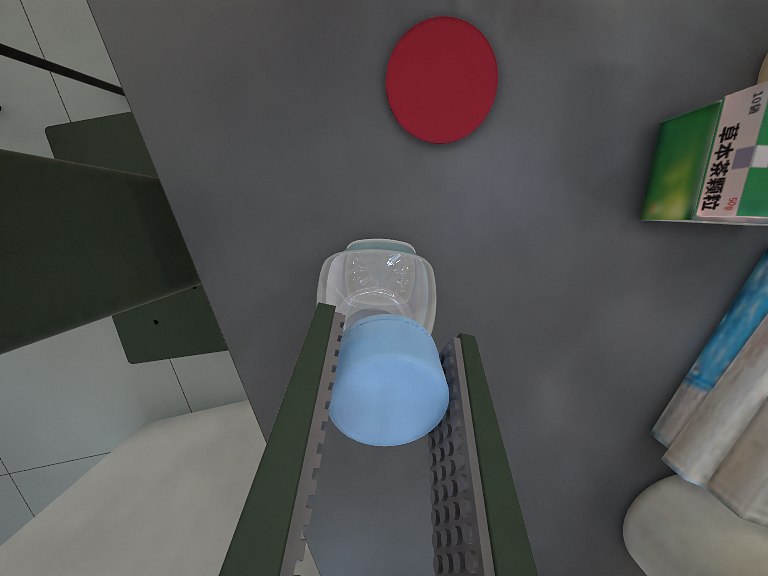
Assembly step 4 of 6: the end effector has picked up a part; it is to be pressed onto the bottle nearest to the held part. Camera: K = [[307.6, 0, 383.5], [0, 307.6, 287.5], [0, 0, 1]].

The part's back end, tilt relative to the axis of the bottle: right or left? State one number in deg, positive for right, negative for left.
+4

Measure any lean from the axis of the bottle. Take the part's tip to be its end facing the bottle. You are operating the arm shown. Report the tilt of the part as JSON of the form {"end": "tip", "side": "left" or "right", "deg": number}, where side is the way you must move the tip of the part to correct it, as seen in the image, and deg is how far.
{"end": "tip", "side": "right", "deg": 4}

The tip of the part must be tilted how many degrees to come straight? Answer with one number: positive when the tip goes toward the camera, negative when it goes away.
-13°

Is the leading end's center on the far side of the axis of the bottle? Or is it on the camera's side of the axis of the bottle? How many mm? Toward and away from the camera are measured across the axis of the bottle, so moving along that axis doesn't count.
3.1 mm to the camera's side

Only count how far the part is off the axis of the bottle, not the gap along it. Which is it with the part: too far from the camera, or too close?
Too close to the camera, 3.1 mm.

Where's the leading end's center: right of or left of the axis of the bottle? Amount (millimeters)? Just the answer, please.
4.4 mm right
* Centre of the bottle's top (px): (374, 325)
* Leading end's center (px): (384, 358)
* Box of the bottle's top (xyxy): [335, 287, 413, 360]
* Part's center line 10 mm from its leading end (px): (386, 381)
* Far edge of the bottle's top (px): (372, 361)
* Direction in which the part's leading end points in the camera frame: [-0.05, -0.43, 0.90]
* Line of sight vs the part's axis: 38°
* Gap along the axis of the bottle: 38.0 mm
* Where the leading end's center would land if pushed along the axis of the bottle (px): (385, 318)
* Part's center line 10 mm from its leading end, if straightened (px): (384, 374)
